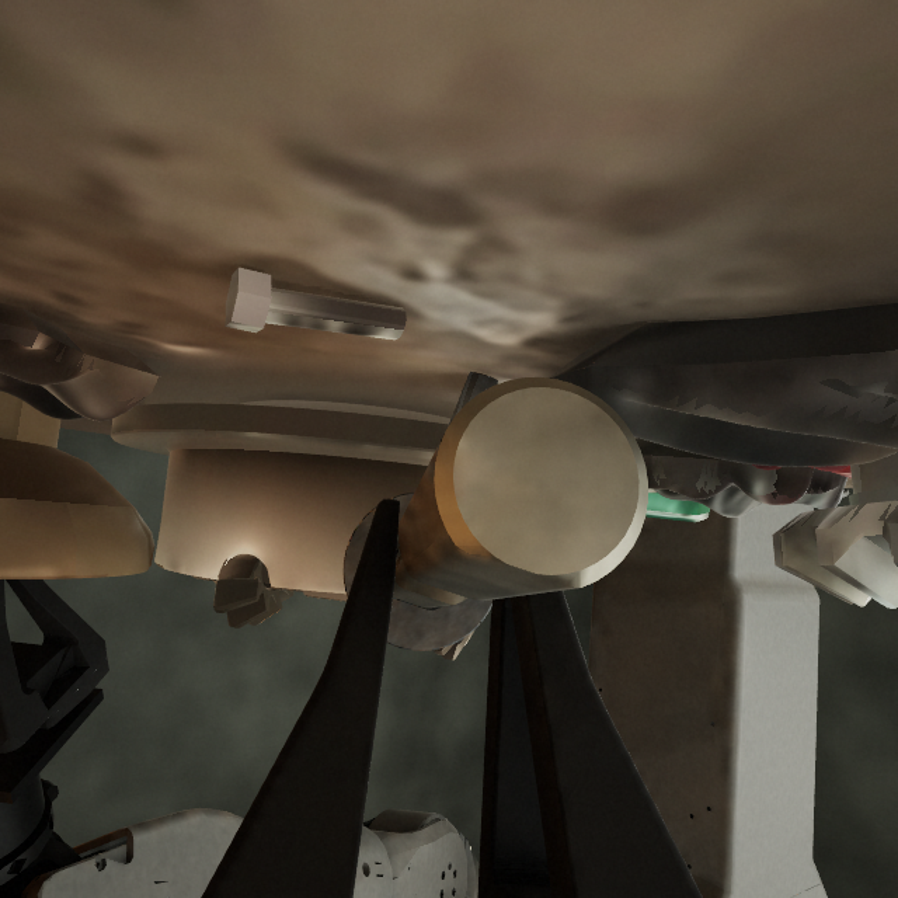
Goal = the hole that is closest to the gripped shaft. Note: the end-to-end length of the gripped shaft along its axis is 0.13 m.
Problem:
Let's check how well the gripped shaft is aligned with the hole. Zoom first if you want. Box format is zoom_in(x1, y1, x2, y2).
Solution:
zoom_in(300, 470, 490, 660)
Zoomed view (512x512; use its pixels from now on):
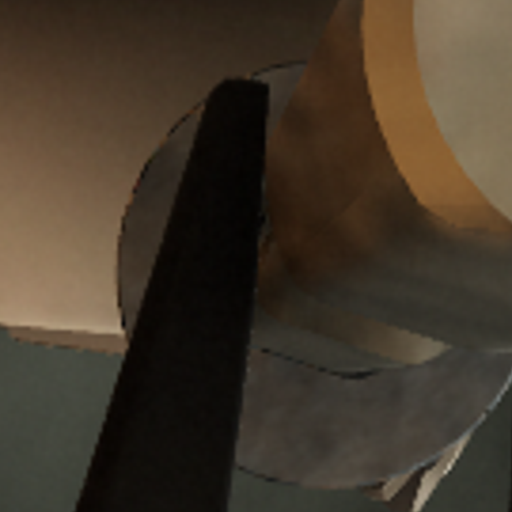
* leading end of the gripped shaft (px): (315, 274)
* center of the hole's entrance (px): (326, 271)
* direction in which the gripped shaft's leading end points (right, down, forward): [-0.13, 0.23, 0.96]
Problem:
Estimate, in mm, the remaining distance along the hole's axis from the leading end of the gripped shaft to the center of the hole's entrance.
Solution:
Can't tell exactly from nearly end-on: probably 4 to 25 mm. A side view would settle it.
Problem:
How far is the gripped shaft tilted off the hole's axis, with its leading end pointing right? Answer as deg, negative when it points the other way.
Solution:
-10
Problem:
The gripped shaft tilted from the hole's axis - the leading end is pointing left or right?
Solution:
left
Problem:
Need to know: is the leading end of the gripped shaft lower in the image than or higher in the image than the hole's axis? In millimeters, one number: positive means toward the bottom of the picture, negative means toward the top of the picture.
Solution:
-0.3
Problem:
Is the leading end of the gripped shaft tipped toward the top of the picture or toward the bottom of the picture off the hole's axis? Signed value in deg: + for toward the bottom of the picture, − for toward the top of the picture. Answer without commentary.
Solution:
7
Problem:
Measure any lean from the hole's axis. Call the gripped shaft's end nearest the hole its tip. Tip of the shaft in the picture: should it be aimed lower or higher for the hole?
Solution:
higher
